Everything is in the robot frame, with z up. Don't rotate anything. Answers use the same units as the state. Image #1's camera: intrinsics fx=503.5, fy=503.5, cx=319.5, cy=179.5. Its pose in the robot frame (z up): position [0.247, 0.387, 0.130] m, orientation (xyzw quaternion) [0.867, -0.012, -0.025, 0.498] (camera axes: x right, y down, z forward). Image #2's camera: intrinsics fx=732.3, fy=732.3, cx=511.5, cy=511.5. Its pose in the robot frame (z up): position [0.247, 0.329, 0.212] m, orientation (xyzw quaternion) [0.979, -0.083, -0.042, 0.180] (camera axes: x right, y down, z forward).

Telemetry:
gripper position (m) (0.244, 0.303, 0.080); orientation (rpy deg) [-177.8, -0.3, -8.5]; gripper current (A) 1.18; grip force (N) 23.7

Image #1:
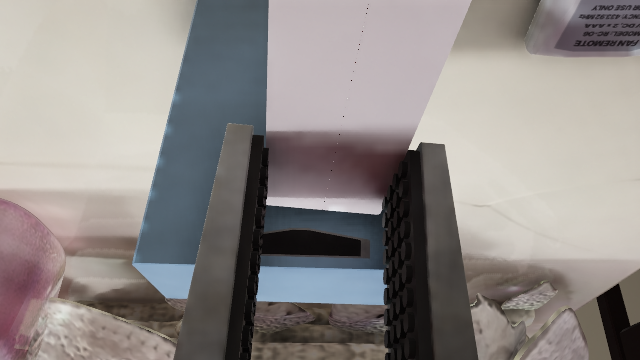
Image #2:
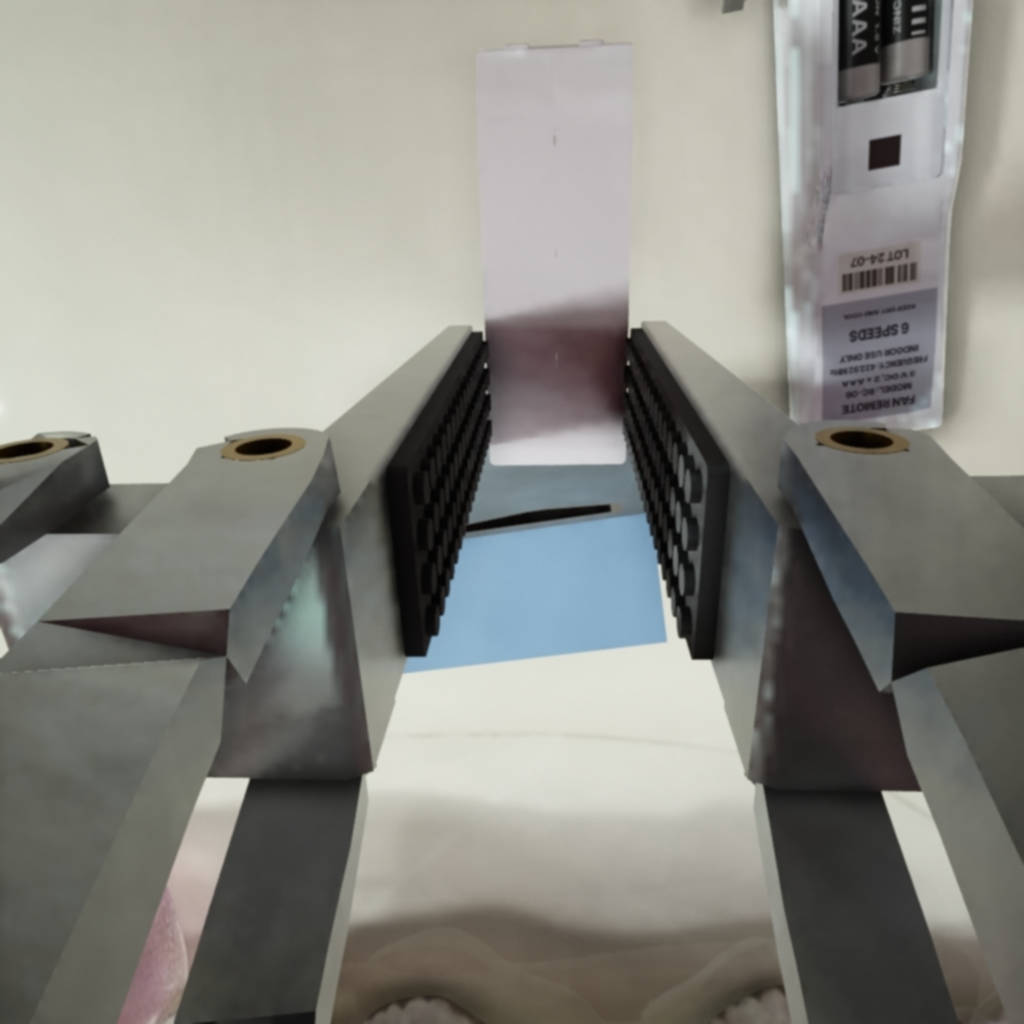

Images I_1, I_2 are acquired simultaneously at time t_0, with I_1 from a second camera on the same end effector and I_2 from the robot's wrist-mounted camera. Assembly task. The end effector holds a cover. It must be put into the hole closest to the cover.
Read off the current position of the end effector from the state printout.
(0.244, 0.303, 0.080)
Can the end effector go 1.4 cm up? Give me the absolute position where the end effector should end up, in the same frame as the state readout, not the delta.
(0.244, 0.303, 0.094)
